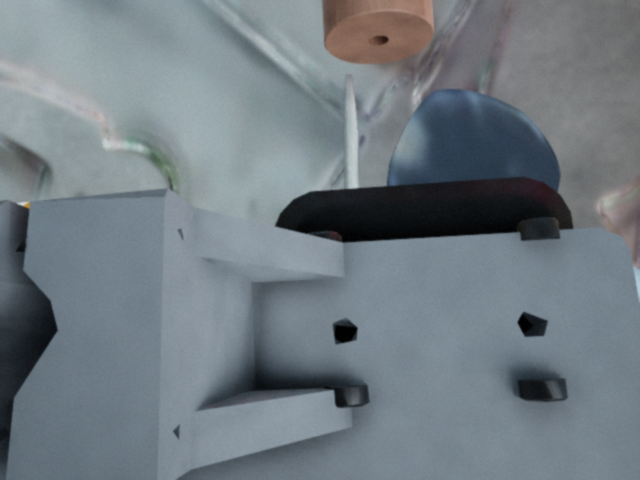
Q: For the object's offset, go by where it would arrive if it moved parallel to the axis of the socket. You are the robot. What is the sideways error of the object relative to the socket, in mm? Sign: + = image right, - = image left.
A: -12.1 mm
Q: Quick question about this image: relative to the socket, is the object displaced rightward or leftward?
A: It's displaced leftward.
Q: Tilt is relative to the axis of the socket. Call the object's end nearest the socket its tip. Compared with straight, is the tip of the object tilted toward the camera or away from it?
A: The tip is tilted 4.3° away from the camera.
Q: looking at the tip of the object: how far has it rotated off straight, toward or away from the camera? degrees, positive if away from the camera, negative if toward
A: +4.3°
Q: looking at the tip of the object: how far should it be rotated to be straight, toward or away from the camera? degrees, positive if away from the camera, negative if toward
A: -4.3°
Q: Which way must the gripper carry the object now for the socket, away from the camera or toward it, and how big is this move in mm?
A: Toward the camera, 7.8 mm.
